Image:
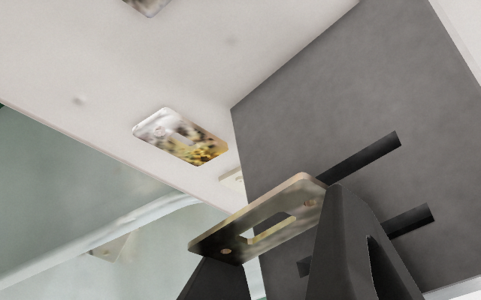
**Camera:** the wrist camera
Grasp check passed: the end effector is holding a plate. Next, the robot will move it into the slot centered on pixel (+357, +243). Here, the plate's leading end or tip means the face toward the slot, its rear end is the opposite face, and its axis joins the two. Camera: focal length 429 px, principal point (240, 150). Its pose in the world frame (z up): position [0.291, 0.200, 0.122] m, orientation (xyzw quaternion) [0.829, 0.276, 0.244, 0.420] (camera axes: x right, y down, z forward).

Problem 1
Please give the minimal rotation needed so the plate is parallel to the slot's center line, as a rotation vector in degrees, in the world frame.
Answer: [0, 10, 2]
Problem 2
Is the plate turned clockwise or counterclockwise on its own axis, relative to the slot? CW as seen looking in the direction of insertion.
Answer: counterclockwise
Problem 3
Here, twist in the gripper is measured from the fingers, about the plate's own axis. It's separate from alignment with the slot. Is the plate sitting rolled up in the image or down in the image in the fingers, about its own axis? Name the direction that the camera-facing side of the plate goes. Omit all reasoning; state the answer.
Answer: up
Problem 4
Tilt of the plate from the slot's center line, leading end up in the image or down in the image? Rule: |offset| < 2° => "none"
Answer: down
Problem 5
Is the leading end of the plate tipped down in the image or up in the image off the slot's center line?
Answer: down
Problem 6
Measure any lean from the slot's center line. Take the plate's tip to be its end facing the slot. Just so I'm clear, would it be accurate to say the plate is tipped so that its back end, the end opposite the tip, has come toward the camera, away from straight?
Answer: No
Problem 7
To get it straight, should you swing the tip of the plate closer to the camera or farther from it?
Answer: farther
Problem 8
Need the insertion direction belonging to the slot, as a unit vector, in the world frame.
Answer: [1.00, 0.00, 0.00]
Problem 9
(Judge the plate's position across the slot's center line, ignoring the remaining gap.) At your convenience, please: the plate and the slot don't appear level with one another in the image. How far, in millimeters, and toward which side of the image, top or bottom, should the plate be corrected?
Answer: Toward the top, 1.7 mm
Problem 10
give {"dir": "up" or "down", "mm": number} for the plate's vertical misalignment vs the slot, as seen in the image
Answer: {"dir": "down", "mm": 1.7}
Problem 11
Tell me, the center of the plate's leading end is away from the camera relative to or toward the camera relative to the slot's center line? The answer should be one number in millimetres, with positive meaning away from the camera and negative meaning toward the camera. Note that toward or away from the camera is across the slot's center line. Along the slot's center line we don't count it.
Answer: +9.5
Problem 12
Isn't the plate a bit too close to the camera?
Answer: No
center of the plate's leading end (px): (288, 236)
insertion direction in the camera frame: [0.73, 0.25, 0.64]
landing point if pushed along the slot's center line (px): (331, 244)
